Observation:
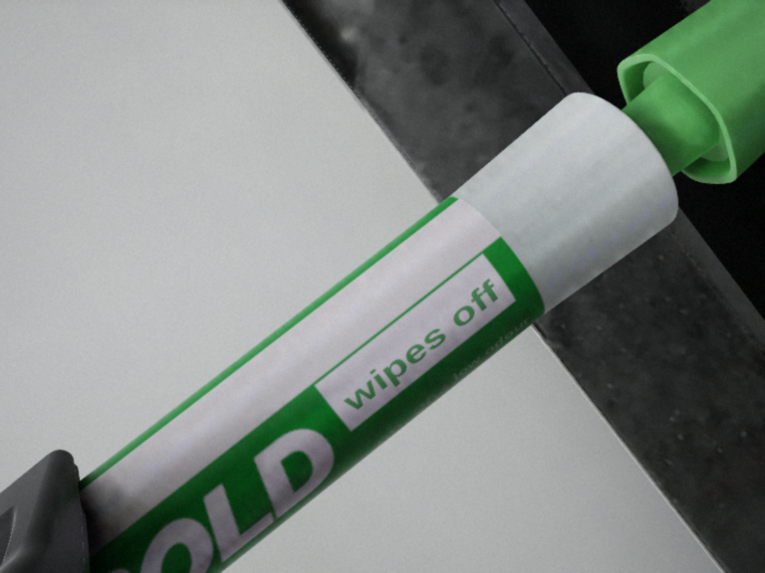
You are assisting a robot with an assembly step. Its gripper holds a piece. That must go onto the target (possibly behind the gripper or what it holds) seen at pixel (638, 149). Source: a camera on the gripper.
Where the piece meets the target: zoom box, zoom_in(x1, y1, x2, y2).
zoom_in(345, 0, 765, 420)
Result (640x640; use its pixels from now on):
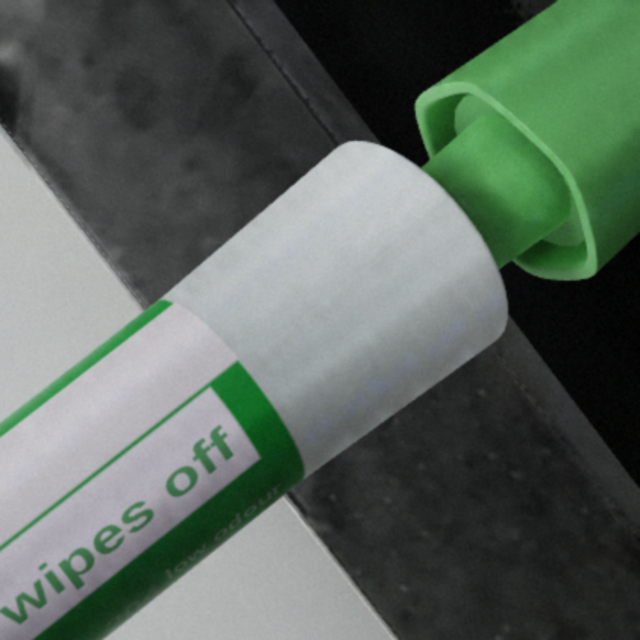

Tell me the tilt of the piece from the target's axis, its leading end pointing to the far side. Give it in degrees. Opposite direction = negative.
5

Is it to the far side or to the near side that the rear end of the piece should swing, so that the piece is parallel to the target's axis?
Far side

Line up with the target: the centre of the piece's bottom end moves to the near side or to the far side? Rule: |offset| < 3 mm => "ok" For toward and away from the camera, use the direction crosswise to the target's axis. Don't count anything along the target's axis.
ok

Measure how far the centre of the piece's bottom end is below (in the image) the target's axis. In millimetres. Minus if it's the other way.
-1
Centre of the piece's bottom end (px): (415, 243)
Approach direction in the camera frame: [0.79, -0.62, 0.01]
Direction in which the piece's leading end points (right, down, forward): [0.79, -0.61, 0.09]
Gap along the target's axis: 2 mm
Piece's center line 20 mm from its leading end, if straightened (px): (211, 405)
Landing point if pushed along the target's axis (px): (440, 224)
